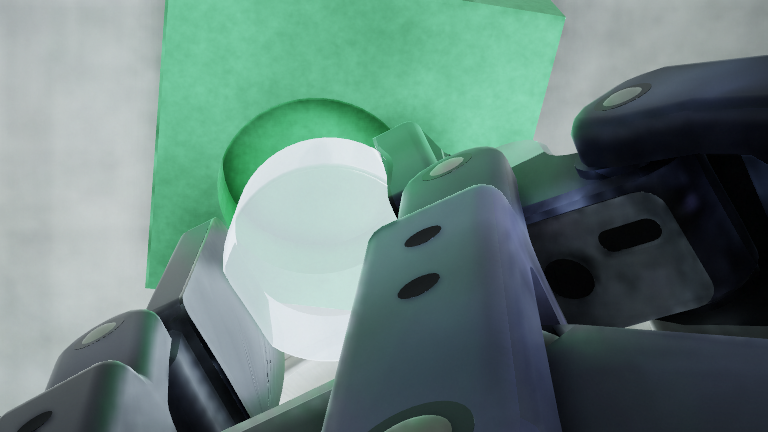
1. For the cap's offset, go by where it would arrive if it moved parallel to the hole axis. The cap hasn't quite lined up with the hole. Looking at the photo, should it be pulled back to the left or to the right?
It should be pulled back to the left.

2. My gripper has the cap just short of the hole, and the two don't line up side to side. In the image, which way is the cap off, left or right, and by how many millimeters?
Right, 1.9 mm

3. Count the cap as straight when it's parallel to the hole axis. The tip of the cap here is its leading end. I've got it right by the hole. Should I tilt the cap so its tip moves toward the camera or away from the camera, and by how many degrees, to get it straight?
Tip toward the camera, 11°

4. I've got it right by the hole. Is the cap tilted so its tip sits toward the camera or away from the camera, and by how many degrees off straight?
Tip away from the camera, 11°
